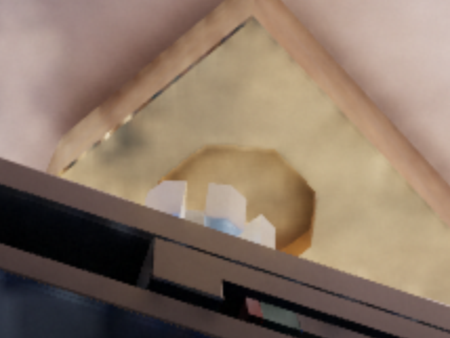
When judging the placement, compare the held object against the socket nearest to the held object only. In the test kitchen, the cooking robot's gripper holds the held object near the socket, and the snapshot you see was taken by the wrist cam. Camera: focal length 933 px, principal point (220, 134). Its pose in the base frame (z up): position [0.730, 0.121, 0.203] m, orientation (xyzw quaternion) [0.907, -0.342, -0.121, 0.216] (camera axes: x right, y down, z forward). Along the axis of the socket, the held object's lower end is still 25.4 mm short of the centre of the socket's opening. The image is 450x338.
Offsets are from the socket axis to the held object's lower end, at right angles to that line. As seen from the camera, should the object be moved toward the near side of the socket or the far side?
far
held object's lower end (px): (195, 247)
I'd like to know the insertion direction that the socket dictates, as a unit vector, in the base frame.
[0.00, 0.00, -1.00]
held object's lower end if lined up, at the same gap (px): (228, 284)
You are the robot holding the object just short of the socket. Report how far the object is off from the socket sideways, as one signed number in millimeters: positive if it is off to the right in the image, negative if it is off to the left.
-7.4 mm
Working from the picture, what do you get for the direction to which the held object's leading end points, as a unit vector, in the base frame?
[0.00, 0.01, -1.00]
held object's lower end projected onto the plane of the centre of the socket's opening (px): (206, 180)
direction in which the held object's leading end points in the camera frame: [0.07, -0.48, 0.88]
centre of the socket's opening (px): (235, 214)
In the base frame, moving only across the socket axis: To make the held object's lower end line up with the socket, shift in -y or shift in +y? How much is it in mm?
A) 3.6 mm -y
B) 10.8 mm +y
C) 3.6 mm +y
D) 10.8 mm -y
D
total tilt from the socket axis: 0°
